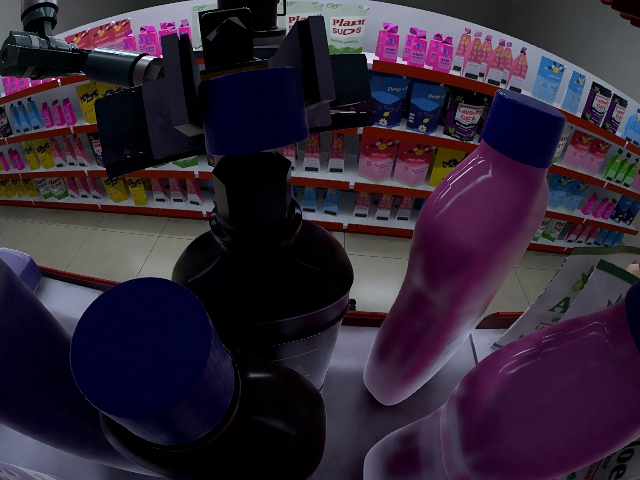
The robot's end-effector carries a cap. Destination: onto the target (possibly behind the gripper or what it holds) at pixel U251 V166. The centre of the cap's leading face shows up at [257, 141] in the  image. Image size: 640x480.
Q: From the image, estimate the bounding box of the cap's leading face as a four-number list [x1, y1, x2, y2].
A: [206, 131, 309, 155]

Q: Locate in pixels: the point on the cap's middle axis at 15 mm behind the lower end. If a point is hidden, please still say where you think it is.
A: [250, 88]

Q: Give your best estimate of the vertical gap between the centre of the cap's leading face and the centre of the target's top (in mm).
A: 7.4 mm

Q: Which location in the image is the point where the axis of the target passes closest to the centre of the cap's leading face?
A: [250, 143]

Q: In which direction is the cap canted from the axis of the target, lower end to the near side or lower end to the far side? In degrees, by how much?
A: near side, 16 deg

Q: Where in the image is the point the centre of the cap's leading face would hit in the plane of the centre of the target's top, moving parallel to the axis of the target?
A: [258, 164]

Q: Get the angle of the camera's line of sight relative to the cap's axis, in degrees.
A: 80 deg

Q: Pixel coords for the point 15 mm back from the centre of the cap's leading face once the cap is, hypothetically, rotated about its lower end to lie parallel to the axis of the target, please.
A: [256, 89]

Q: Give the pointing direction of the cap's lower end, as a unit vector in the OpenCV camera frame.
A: [0.09, 0.87, 0.49]

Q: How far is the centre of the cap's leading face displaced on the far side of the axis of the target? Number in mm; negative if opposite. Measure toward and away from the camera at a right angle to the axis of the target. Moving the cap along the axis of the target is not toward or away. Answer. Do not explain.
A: 0.7

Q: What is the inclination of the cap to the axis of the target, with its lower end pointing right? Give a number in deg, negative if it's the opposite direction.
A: 6
